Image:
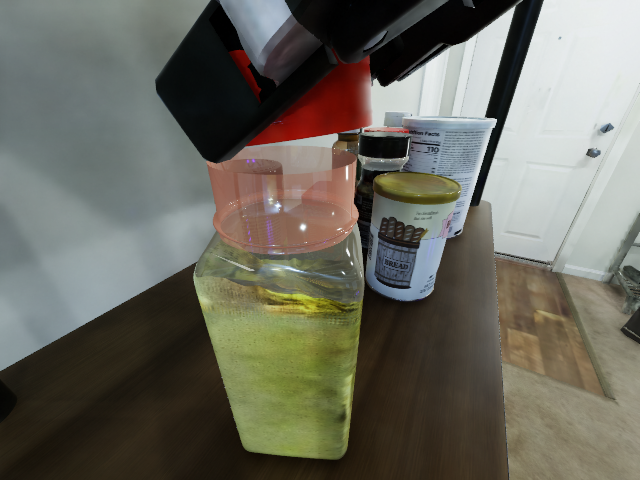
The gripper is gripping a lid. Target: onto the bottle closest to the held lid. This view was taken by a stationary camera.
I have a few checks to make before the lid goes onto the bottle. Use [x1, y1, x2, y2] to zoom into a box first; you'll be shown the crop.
[160, 70, 420, 330]
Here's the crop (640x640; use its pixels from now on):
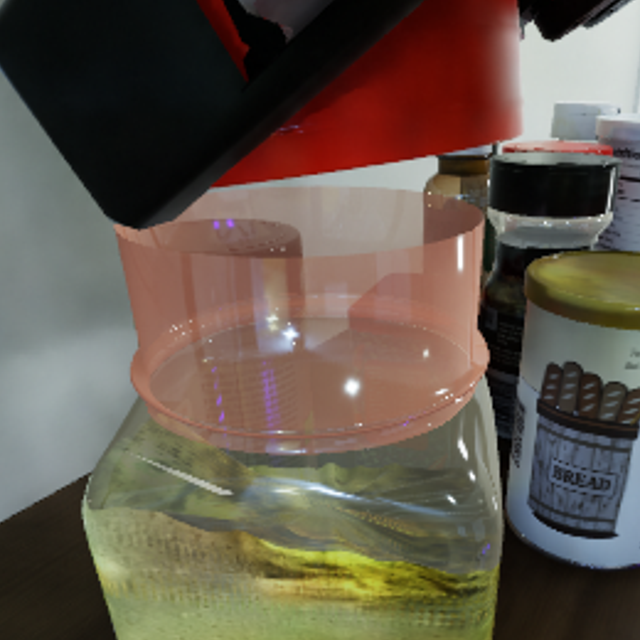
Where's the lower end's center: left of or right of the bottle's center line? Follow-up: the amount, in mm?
right, 2 mm
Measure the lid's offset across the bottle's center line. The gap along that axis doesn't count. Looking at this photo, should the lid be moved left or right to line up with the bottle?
It should be moved left.
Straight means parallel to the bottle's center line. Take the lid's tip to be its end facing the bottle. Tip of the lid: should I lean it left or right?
Left.
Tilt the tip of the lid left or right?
Left
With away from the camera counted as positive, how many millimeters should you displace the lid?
-5 mm
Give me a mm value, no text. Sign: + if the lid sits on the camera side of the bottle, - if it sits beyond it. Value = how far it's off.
-5
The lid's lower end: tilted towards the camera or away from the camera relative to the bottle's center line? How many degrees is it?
towards, 4°
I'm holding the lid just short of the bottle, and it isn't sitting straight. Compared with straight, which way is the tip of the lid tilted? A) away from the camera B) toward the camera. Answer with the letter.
B
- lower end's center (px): (320, 162)
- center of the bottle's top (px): (313, 341)
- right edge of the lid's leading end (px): (514, 134)
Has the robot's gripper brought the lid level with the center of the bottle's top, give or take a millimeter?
no
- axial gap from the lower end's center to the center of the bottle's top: 24 mm
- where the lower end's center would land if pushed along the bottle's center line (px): (329, 329)
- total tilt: 8°
